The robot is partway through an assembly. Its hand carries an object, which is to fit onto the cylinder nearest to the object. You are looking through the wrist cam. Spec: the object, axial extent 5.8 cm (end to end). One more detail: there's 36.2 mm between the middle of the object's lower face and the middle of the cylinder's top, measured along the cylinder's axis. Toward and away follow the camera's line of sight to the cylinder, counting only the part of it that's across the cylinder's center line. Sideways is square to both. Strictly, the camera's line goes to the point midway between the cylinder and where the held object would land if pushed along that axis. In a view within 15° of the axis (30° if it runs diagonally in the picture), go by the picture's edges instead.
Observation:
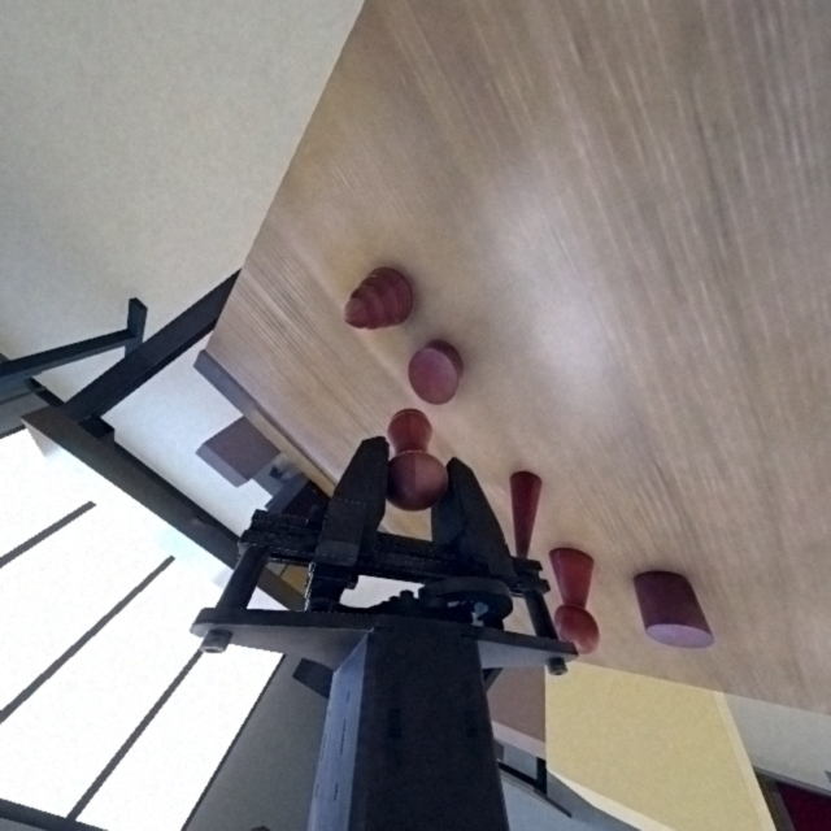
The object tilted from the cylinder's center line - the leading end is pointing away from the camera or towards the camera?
Away

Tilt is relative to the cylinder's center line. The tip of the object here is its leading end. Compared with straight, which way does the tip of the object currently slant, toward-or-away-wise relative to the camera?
Away from the camera

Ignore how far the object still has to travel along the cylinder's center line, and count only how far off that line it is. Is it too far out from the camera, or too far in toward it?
Too far out from the camera, 11.2 mm.

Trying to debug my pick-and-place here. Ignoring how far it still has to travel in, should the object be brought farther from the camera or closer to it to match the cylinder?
Closer

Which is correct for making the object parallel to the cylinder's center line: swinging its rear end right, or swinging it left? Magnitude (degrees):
Left, 18°

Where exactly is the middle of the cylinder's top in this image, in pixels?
(431,379)

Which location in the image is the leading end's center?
(409,425)

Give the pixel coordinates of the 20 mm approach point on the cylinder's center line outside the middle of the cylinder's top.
(421,394)

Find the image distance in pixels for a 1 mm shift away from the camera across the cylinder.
1.3

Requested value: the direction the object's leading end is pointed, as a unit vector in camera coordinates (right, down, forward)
[-0.07, -0.48, 0.88]

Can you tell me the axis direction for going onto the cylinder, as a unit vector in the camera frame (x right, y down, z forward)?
[0.35, -0.57, 0.74]

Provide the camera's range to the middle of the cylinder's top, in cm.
17.1 cm

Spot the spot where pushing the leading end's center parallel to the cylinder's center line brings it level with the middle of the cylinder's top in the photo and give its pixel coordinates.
(429,393)

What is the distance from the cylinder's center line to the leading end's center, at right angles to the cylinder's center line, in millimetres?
11.8 mm
